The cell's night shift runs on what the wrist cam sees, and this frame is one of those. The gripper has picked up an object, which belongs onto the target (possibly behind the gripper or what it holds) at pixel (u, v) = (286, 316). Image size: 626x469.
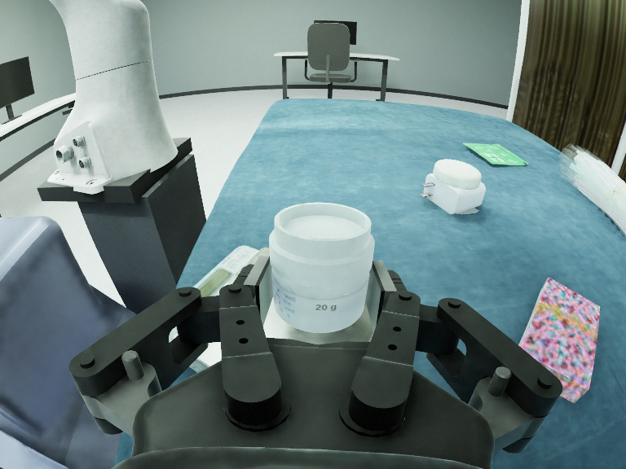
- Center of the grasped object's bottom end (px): (318, 304)
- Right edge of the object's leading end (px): (362, 303)
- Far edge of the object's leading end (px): (316, 279)
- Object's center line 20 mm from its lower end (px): (320, 272)
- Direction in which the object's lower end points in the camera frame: [-0.03, 0.90, 0.43]
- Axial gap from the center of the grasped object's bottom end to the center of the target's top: 17 mm
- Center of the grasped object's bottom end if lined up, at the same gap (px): (284, 296)
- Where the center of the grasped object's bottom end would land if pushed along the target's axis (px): (318, 324)
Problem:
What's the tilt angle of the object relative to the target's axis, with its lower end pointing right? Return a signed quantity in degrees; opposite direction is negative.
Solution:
-1
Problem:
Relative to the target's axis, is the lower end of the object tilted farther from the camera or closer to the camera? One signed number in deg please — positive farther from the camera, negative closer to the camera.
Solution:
-10
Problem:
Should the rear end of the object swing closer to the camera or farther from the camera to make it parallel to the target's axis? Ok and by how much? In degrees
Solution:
10 degrees closer
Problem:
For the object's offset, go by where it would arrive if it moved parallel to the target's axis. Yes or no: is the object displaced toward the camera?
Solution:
Yes
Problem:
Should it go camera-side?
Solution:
No.
